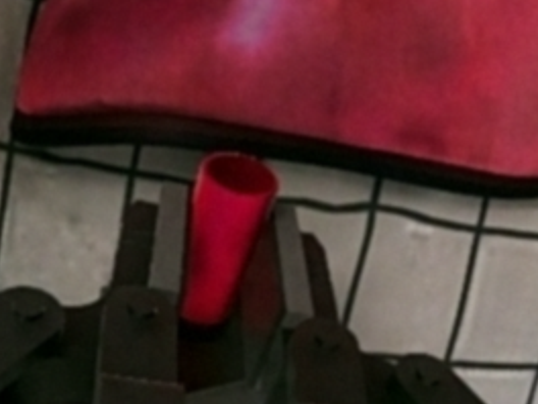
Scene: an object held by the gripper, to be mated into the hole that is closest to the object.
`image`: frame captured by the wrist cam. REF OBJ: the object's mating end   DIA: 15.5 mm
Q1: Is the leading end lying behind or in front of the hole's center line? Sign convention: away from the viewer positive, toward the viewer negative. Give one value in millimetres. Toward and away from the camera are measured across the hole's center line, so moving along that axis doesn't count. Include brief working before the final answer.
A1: Leading end at (199, 305), hole at (197, 315)
Gap along the axis ≈ 3.1 mm
Pushed straight in, it lands at (196, 314)
Its miss has a component of 0.7 px away from the viewer
Scale that way ≈ 3.1 px/mm
Offset = 0.7 / 3.1 = 0.2 mm
Answer: 0.2

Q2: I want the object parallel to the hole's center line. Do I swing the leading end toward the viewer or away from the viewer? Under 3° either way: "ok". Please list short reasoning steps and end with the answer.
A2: Leading end at (199, 305)
30 mm back along its center line: (232, 200)
If it were straight, that would be at (232, 208)
The difference has a component of 7.5 px away from the viewer
At about 2.98 px/mm, that's 7.5 / 2.98 = 2.5 mm
Its back end leans asin(2.5 / 30) = 5° that way, so its leading end points toward the viewer
Answer: Away

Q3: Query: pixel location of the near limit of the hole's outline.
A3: (188, 340)

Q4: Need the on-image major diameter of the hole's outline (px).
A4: 72 px

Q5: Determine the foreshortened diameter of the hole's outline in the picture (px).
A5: 51 px

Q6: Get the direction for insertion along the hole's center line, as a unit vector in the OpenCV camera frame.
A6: [-0.22, 0.87, 0.44]

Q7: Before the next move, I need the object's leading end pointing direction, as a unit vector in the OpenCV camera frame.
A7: [-0.23, 0.90, 0.36]

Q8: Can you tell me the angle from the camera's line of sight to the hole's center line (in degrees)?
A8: 44°

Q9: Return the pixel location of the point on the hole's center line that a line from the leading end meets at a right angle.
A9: (200, 306)
